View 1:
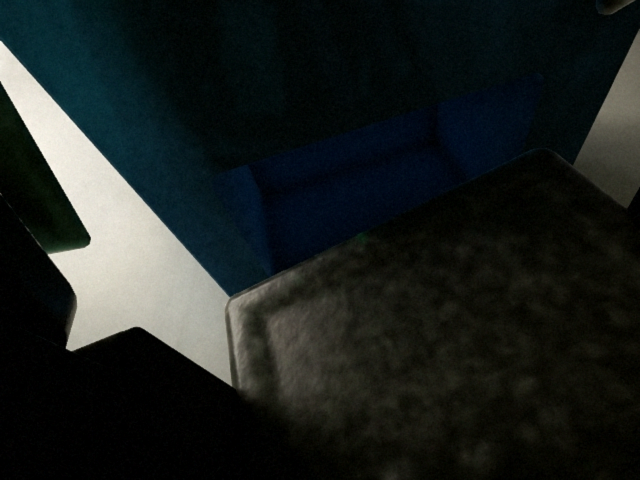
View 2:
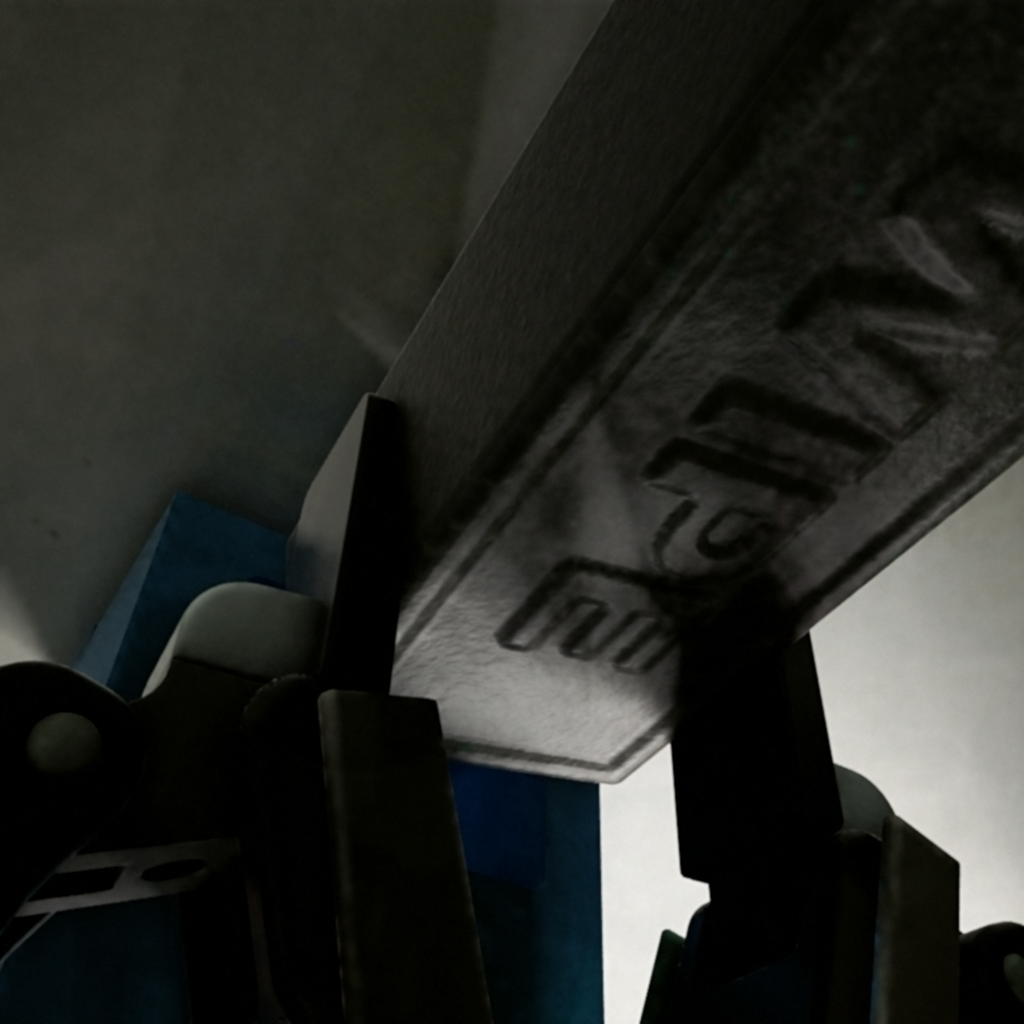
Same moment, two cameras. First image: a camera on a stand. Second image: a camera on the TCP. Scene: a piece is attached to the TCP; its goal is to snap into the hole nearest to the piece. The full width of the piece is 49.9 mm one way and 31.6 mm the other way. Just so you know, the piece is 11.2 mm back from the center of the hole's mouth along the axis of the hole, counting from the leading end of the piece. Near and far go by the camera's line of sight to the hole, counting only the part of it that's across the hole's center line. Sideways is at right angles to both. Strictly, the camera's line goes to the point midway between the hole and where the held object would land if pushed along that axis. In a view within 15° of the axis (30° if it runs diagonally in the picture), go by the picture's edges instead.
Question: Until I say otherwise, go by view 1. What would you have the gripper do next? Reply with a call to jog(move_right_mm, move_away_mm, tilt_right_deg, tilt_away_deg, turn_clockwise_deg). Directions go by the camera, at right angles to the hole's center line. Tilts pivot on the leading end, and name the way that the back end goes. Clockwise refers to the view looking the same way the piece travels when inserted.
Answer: jog(3.5, -4.7, -3, -2, 10)
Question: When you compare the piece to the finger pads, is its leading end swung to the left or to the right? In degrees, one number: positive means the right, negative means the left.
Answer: 1.1
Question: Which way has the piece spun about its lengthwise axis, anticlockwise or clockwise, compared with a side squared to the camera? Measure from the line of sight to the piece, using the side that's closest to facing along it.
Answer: Clockwise
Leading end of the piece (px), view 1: (392, 271)
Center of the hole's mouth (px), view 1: (382, 203)
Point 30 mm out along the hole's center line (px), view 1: (461, 363)
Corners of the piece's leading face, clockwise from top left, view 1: (218, 295), (544, 135), (520, 253), (303, 350)
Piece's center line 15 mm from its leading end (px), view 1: (434, 352)
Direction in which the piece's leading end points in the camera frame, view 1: [-0.27, -0.73, 0.62]
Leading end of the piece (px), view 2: (452, 667)
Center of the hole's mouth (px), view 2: (394, 730)
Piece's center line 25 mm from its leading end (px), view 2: (543, 563)
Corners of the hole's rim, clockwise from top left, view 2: (248, 570), (548, 692), (544, 894), (190, 780)
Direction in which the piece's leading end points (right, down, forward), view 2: [-0.49, 0.61, 0.63]
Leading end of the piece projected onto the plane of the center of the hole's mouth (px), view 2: (413, 704)
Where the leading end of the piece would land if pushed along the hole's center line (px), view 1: (372, 226)
